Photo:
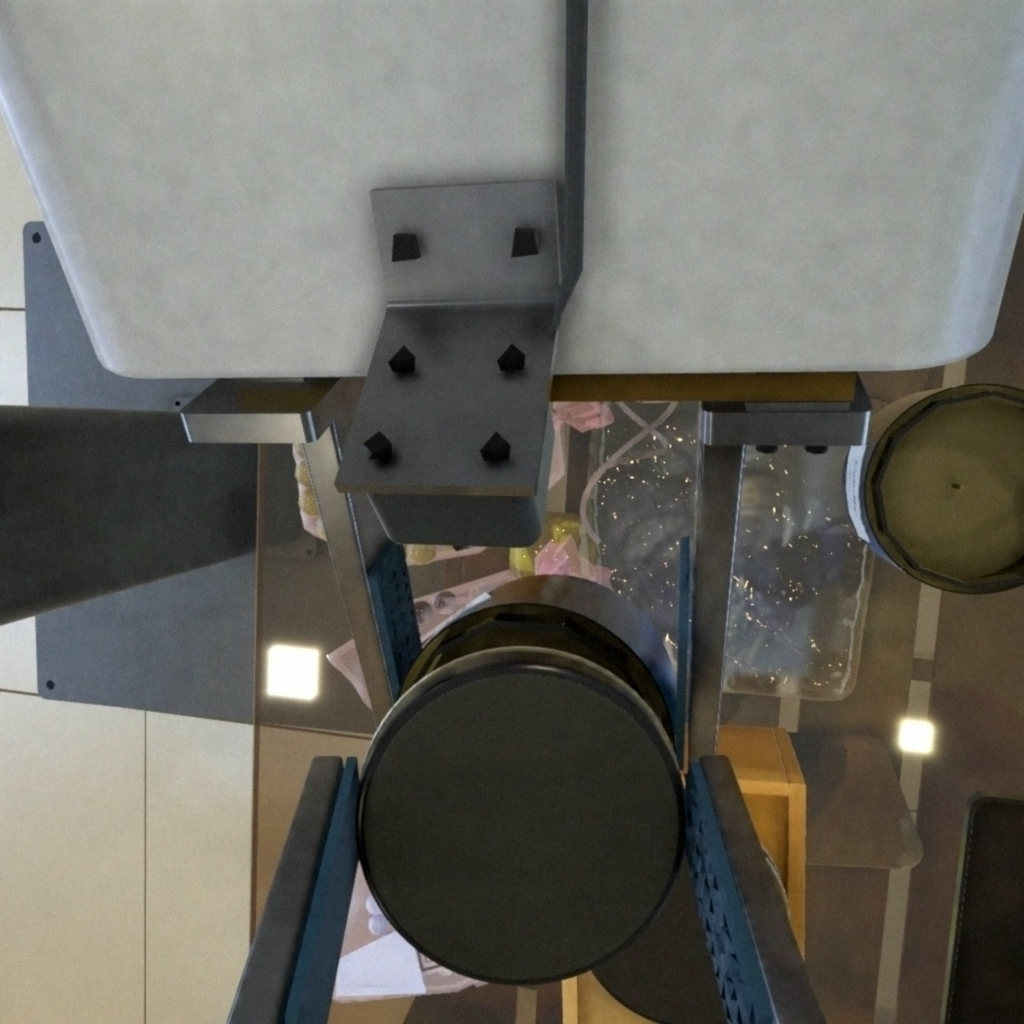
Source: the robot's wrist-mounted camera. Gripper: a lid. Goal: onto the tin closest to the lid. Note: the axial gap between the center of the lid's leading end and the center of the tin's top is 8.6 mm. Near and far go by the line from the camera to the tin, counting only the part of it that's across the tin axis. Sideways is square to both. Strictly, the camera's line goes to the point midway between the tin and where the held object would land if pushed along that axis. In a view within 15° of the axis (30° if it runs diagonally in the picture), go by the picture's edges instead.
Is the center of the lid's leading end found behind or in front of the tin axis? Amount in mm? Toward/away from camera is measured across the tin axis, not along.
Behind, 7.3 mm

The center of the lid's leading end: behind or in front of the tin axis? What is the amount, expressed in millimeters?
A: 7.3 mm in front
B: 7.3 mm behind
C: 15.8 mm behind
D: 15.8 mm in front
B

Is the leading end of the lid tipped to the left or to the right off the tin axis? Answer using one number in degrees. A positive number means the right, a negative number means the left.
-11

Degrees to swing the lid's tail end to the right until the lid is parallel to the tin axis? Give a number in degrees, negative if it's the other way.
-11

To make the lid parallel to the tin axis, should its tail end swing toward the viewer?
No

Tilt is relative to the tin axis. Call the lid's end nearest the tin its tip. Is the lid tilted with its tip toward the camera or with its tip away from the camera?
It's tilted 7° with its tip away from the camera.

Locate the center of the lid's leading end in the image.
(520, 806)

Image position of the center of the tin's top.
(525, 751)

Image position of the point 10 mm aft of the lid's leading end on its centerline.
(521, 827)

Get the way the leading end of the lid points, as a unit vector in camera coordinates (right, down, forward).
[-0.01, -0.07, 1.00]

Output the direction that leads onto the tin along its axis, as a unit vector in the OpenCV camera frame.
[0.20, -0.10, 0.97]

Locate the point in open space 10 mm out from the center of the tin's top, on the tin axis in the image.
(516, 770)

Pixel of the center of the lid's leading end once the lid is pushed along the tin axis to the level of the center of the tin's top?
(528, 788)

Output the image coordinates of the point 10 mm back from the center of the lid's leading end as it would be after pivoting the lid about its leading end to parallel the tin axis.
(510, 828)
